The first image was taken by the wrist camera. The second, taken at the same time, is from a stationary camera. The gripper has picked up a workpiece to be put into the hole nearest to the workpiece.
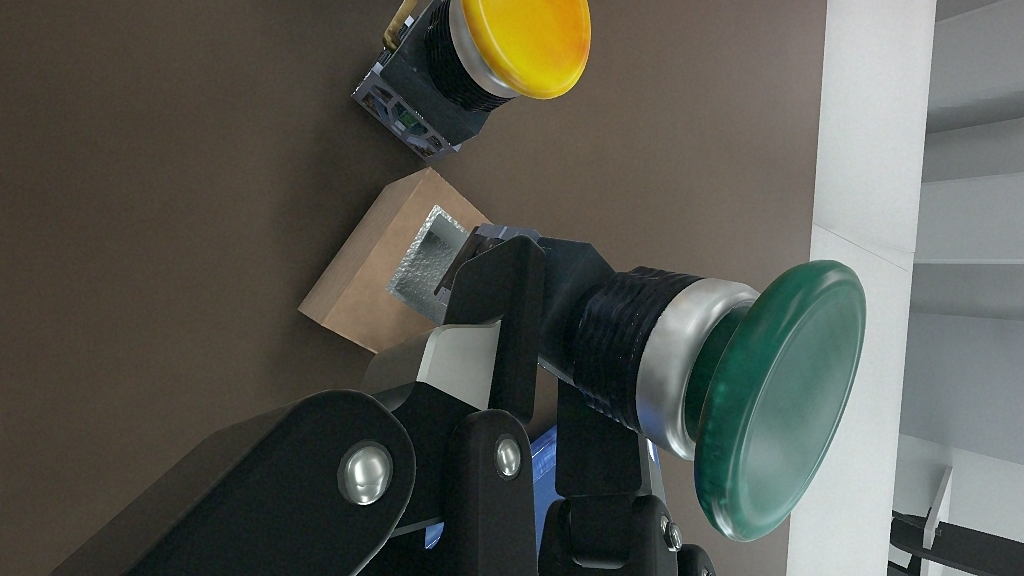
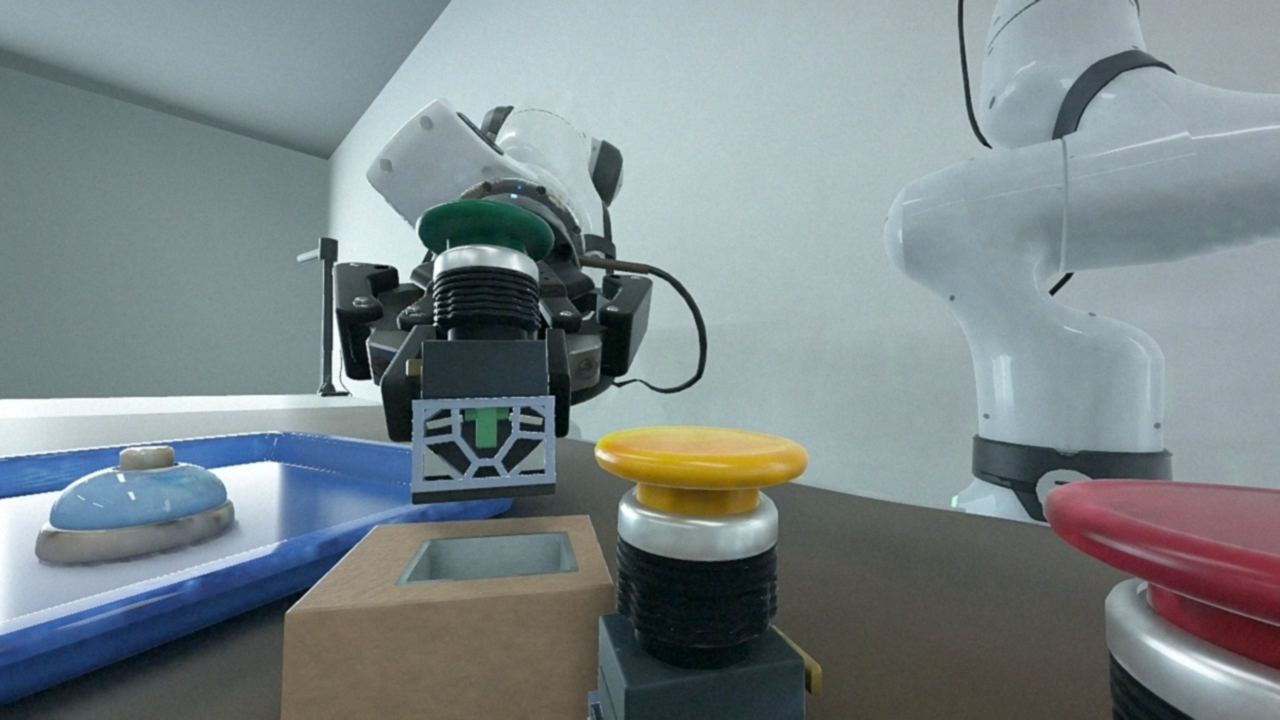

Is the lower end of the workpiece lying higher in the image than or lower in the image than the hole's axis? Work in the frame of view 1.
lower
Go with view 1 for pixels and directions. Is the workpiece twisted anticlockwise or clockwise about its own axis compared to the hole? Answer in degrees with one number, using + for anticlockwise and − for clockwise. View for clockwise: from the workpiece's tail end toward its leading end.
+1
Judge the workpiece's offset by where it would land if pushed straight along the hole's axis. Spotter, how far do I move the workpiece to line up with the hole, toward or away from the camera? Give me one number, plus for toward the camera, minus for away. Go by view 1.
+1.9 mm
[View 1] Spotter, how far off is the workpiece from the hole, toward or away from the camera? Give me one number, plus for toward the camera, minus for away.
-1.9 mm
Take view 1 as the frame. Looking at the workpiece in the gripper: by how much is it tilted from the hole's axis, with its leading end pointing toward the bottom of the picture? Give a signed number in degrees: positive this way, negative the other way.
-8
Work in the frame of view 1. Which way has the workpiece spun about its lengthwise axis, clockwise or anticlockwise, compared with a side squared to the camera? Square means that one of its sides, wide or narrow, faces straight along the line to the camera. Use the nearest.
clockwise
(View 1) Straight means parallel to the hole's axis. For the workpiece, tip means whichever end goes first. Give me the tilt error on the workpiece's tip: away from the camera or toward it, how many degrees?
Away from the camera, 2°
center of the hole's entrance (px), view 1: (462, 284)
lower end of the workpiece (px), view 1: (495, 291)
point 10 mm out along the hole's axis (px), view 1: (479, 286)
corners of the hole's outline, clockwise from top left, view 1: (439, 212), (520, 281), (483, 349), (390, 288)
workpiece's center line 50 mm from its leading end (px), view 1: (634, 346)
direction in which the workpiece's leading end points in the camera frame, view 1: [-0.56, -0.20, 0.81]
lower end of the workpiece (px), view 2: (489, 495)
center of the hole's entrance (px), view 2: (495, 553)
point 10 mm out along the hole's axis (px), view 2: (496, 517)
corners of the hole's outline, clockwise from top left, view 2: (431, 540), (563, 532), (570, 569), (405, 582)
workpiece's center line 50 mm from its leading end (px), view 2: (490, 319)
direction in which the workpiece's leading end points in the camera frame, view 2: [0.04, 0.99, -0.16]
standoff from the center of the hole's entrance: 16.3 mm
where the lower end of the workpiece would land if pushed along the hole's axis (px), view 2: (487, 554)
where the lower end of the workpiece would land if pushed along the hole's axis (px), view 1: (467, 287)
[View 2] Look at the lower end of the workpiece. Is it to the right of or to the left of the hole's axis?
left
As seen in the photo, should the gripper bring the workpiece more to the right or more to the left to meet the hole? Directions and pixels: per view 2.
It should bring it more to the right.
